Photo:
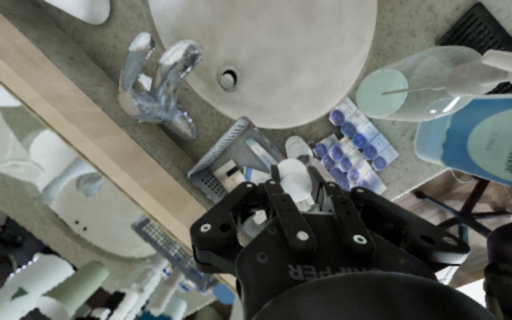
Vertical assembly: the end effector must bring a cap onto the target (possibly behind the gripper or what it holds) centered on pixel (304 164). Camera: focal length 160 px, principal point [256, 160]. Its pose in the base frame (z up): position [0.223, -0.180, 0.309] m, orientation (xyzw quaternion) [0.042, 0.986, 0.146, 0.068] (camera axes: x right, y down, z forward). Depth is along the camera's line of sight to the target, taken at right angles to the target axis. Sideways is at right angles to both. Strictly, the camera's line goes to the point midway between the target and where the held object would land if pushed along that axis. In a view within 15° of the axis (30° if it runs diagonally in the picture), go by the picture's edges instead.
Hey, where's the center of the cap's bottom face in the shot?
[290, 172]
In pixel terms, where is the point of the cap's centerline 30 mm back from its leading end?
[294, 185]
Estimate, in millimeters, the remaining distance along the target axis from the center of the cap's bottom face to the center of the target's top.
Hard to tell from this far: probably 16 to 37 mm. A closer look would help.
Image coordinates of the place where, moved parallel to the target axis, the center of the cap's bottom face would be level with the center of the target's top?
[288, 166]
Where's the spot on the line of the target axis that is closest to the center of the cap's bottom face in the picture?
[307, 170]
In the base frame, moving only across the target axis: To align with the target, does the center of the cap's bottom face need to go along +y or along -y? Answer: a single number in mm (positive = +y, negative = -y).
-1
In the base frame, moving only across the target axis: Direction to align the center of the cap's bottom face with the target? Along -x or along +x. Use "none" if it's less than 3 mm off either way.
-x
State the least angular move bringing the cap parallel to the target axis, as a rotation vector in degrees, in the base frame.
[4, 3, 0]
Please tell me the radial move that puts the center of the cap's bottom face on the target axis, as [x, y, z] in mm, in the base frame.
[-18.5, -1.1, 0.0]
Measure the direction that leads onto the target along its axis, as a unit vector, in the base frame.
[0.00, 0.00, -1.00]
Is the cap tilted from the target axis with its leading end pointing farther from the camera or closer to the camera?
closer
